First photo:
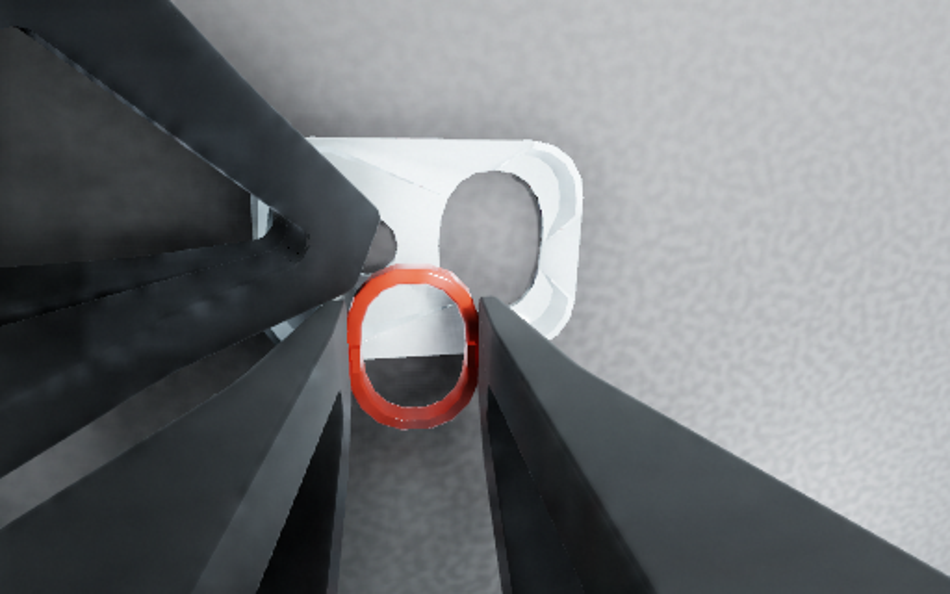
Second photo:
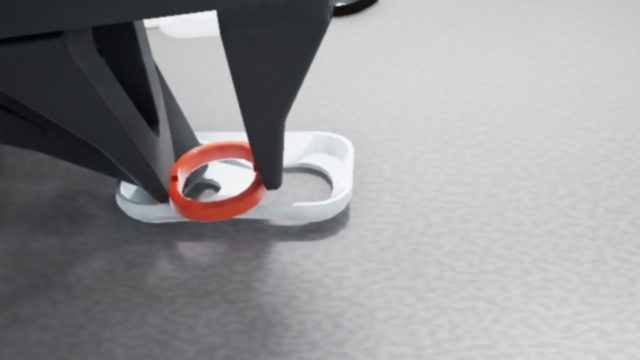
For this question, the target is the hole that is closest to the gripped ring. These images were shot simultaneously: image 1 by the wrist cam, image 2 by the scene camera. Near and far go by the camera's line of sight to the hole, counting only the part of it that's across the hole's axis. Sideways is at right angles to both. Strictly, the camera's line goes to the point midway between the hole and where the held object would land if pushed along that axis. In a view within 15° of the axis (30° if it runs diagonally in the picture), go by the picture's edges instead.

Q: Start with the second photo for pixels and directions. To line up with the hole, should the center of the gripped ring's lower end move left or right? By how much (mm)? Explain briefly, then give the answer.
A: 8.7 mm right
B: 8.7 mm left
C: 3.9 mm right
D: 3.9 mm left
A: Leading end at [220, 187], hole at [236, 168]
Gap along the axis ≈ 3.1 mm
Pushed straight in, it lands at [221, 199]
Its miss has a component of 17.3 px left
Scale that way ≈ 4.46 px/mm
Offset = 17.3 / 4.46 = 3.9 mm
=> C
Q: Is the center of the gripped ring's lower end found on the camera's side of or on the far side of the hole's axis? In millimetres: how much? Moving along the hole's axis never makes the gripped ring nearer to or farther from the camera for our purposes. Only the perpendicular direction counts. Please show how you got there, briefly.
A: The second photo: leading end at [220, 187], hole at [236, 168]
The first photo: leading end at [413, 343], hole at [424, 252]
Let g be the gap along the axis, d the offset away from the second photo's camera, and s the offset to the right in the second photo
s ≈ -3.9 mm
In the second photo it looks -3.9 mm out along the axis: 0.89 g + 0.46 d = -3.9
In the first photo it looks 11.9 mm out along the axis: 0.28 g - 0.88 d + 0.39 s = 11.9
Solving: g = 3.0 mm, d = -14.3 mm
=> camera's side, 14.3 mm
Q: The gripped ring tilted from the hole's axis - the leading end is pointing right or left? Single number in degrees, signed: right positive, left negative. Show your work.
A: Leading end at [220, 187]
10 mm back along its center line: [212, 148]
If it were straight, that would be at [217, 146]
The difference has a component of 5.7 px left
At about 4.63 px/mm, that's 5.7 / 4.63 = 1.2 mm
Its back end leans asin(1.2 / 10) = 7° that way, so its leading end points right
=> 7
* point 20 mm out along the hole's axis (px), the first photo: [446, 288]
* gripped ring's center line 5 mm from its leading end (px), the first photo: [414, 357]
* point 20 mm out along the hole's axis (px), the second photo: [232, 89]
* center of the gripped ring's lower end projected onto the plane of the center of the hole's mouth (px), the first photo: [411, 337]
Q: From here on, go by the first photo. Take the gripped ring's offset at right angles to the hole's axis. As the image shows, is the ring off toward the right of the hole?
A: No
